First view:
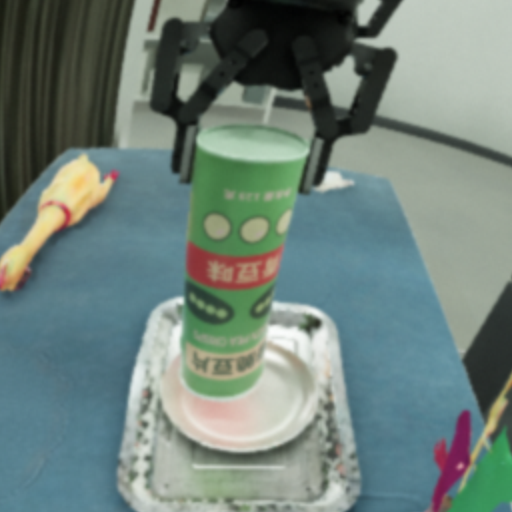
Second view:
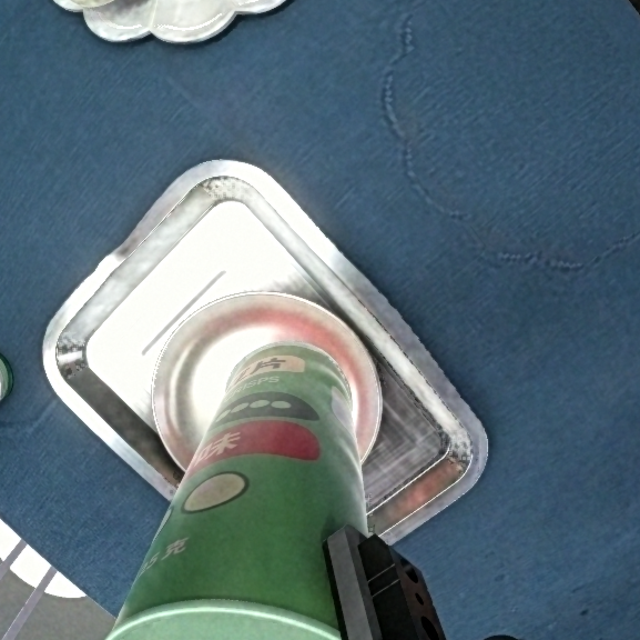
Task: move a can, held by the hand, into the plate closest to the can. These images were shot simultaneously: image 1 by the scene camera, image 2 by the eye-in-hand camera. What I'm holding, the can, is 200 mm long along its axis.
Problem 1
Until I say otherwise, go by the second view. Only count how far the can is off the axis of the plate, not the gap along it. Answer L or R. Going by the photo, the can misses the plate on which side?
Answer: R
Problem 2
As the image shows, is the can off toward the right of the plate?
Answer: Yes
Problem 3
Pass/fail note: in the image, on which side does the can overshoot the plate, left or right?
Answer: Right
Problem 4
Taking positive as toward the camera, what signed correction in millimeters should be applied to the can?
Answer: -13 mm
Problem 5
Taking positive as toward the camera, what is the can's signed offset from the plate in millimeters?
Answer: +13 mm
